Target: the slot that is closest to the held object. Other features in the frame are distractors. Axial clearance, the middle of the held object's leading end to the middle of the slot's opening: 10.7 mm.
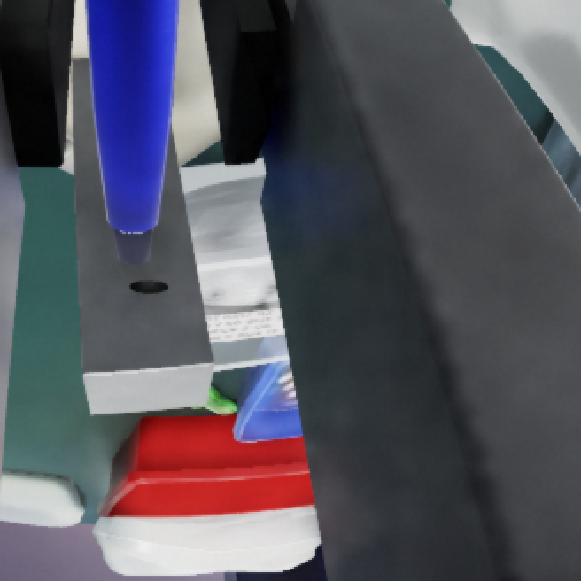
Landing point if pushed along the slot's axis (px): x=134, y=285
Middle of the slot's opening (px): x=148, y=287
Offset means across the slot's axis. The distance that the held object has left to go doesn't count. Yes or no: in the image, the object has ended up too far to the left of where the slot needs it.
Yes
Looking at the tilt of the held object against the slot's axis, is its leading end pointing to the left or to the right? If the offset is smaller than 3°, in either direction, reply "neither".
neither
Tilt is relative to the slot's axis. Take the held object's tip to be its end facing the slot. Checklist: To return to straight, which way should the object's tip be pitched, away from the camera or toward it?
The tip should be pitched 7.3° toward the camera.
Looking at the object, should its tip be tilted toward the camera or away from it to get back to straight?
toward
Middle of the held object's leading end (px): x=133, y=262
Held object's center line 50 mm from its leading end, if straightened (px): x=129, y=108
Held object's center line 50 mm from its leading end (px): x=132, y=138
